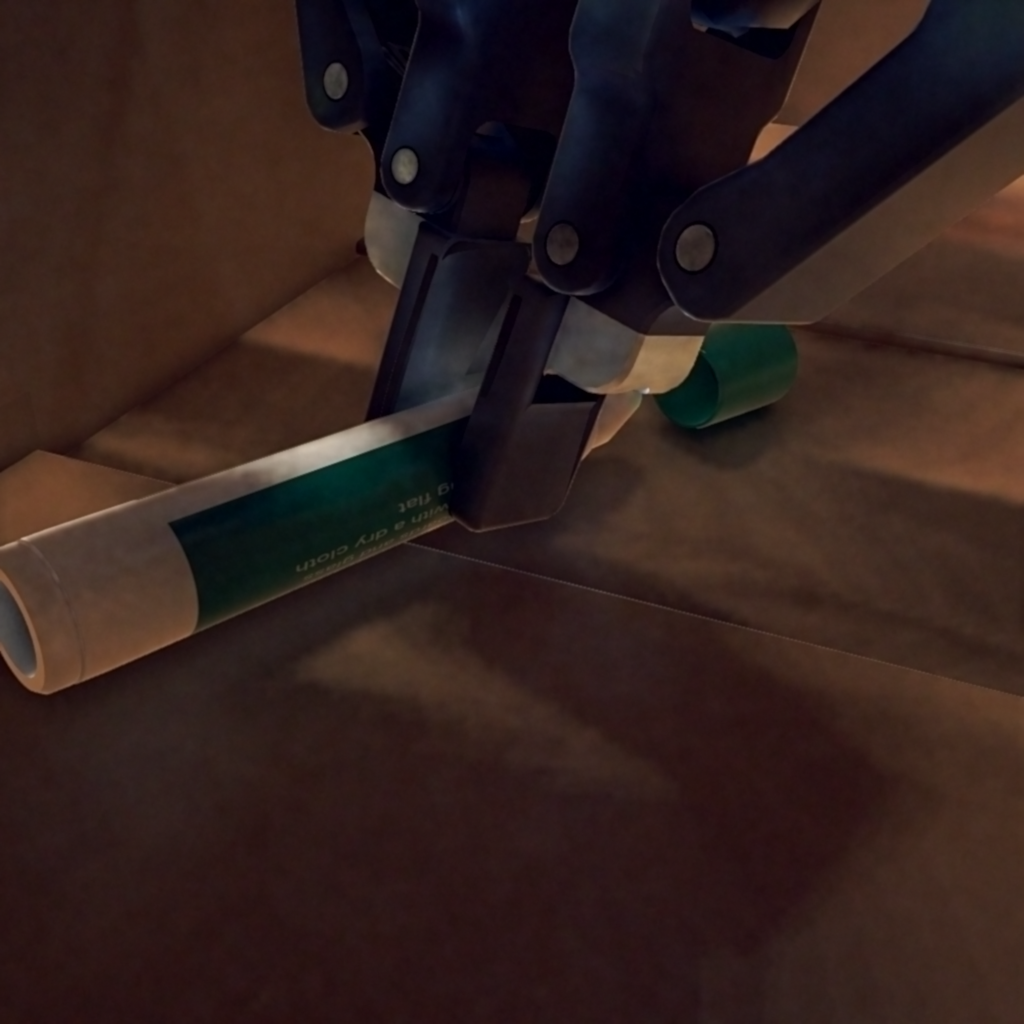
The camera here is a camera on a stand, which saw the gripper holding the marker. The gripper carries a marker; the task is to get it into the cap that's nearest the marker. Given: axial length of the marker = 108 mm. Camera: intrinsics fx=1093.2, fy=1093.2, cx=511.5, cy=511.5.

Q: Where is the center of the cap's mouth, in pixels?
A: (684, 386)
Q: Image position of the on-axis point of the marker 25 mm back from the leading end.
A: (525, 428)
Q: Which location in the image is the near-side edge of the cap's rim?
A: (715, 373)
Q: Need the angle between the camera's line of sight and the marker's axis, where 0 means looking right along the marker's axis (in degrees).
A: 42°
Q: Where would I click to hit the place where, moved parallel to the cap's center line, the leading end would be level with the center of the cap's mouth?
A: (663, 374)
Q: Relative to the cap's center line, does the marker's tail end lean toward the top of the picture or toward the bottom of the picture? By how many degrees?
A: up, 1°
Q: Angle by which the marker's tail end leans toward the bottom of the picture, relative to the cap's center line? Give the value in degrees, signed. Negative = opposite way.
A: -1
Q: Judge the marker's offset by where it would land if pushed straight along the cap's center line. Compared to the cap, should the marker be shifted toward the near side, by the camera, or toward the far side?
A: Toward the near side, 3.5 mm.
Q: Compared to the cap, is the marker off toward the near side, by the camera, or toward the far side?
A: Toward the far side, 3.5 mm.
